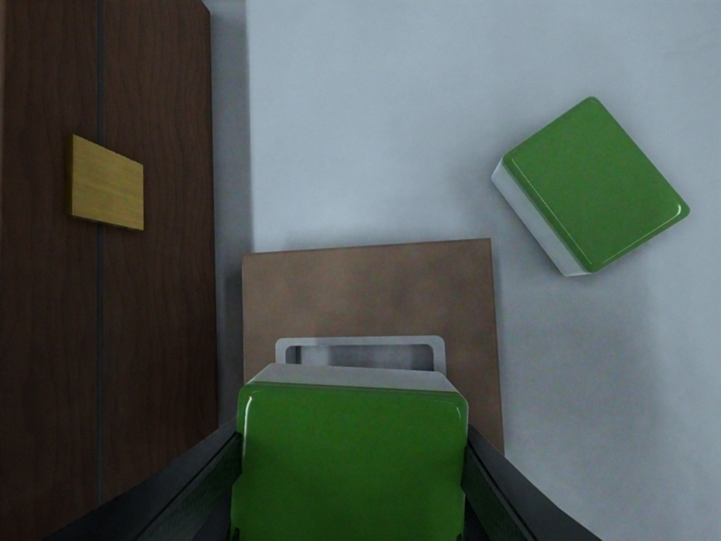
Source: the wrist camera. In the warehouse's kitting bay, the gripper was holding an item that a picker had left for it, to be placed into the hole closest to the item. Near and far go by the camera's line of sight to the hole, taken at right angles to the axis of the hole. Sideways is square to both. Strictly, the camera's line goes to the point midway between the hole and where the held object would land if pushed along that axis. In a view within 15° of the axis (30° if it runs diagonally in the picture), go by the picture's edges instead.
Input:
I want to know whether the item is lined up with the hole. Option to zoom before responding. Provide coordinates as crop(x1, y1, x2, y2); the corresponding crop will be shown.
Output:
crop(200, 211, 530, 541)
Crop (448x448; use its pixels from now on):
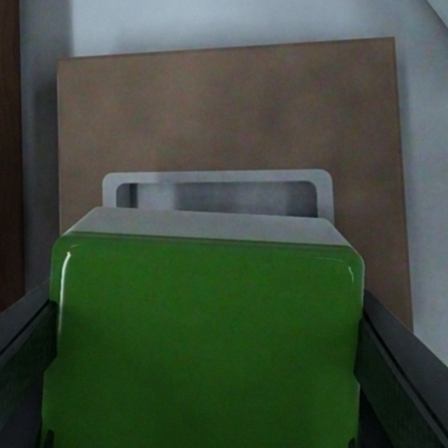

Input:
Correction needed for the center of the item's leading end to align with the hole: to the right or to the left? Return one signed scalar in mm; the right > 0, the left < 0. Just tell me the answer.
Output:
-3

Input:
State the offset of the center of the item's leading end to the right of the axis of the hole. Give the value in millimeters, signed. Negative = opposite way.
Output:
+3

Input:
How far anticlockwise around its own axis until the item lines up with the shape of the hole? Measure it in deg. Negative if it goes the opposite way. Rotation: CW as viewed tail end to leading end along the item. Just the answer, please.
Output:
+5.3

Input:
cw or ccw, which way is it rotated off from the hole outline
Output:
cw

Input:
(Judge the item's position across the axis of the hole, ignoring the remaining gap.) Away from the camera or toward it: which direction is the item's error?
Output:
Away from the camera.

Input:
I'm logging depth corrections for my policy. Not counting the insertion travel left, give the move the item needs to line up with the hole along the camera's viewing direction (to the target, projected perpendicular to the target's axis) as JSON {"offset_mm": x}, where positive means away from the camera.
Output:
{"offset_mm": -1}

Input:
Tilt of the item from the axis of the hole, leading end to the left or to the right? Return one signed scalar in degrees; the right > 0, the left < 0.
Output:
-9.3

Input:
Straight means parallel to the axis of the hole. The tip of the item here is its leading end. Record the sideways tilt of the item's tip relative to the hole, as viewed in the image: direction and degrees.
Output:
Left, 9.3°

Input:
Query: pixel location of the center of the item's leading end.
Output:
(206, 297)

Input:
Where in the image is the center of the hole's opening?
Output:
(215, 257)

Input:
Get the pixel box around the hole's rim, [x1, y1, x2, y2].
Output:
[115, 180, 324, 339]

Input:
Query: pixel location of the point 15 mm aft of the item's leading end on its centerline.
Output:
(204, 330)

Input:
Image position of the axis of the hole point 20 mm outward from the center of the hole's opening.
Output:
(198, 285)

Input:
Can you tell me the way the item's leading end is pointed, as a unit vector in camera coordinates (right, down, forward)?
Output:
[0.00, 0.04, 1.00]

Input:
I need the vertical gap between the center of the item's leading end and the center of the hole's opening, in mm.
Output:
21

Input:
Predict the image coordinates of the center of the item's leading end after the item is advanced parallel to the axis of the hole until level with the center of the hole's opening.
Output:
(223, 266)

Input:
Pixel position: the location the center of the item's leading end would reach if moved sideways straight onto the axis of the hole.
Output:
(196, 287)
